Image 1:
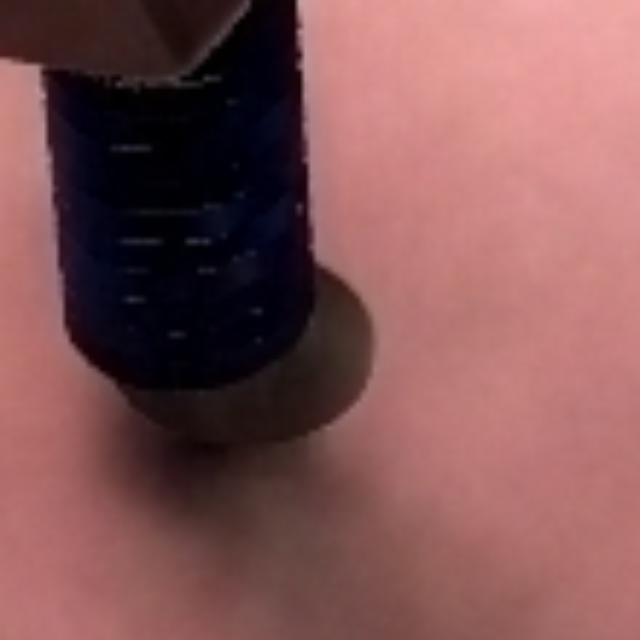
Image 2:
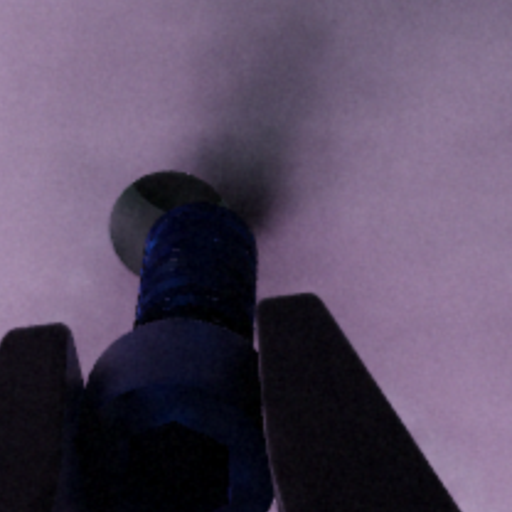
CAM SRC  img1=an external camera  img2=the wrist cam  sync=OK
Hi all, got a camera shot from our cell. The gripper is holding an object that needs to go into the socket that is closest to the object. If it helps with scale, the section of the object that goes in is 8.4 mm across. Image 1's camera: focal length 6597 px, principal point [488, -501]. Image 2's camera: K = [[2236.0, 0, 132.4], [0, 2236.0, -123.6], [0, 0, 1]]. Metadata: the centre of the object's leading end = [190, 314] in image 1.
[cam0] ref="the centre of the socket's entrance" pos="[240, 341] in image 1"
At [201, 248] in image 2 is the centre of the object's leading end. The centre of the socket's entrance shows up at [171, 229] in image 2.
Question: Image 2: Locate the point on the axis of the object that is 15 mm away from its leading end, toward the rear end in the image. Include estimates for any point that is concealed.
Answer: [188, 355]
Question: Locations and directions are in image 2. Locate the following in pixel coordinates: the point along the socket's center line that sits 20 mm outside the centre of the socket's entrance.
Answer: [150, 347]
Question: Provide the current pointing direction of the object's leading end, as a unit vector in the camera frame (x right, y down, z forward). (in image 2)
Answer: [0.08, -0.32, 0.94]
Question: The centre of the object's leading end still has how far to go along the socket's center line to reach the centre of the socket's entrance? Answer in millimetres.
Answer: 2.9 mm
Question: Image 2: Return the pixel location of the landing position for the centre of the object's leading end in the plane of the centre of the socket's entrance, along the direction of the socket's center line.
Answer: [203, 233]
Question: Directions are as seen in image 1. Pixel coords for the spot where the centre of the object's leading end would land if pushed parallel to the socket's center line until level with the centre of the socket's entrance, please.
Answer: [186, 376]
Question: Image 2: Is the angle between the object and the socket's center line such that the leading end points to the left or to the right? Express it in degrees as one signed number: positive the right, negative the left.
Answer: -1
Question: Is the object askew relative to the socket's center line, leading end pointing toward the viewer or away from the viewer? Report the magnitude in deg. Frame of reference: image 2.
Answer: 5° toward
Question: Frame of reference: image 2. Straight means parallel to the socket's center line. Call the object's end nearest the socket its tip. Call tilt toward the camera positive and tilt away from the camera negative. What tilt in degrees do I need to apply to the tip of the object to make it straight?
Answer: -5°
